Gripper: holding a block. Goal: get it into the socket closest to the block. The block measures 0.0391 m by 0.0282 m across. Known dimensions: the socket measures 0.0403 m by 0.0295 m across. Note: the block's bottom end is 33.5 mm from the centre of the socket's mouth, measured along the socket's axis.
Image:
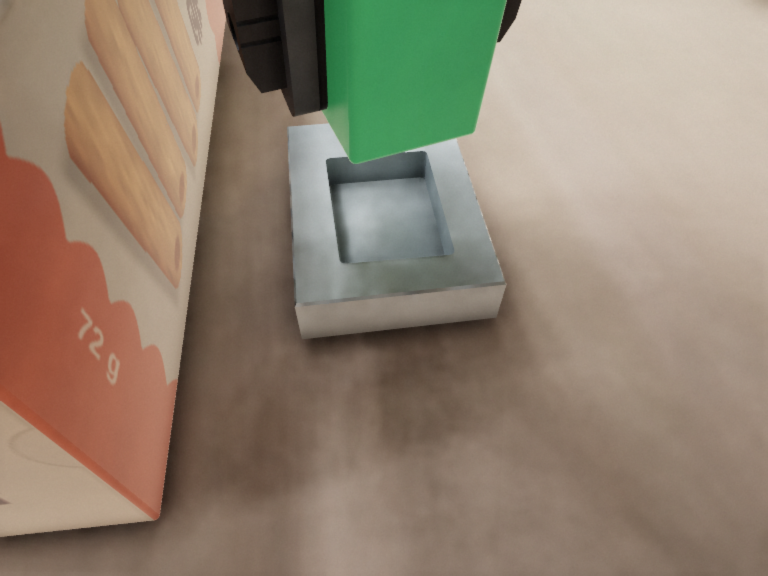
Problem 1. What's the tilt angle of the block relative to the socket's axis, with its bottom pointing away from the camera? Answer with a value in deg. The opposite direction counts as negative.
5
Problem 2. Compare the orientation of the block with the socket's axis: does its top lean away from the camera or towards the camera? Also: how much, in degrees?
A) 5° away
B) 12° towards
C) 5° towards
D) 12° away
C
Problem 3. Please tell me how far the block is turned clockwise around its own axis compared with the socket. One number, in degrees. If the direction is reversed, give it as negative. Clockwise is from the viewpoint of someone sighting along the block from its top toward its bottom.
-15
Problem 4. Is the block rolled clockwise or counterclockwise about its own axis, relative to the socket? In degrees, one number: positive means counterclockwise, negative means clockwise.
15
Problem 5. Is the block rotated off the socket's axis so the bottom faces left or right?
left
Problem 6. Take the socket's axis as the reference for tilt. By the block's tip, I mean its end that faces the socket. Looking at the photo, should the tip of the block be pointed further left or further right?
It should be pointed further right.
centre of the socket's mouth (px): (385, 202)
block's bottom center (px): (377, 92)
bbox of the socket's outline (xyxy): [325, 150, 455, 265]
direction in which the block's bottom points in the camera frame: [-0.04, 0.53, 0.85]
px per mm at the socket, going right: 3.7
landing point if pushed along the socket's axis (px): (378, 204)
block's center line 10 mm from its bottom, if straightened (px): (377, 48)
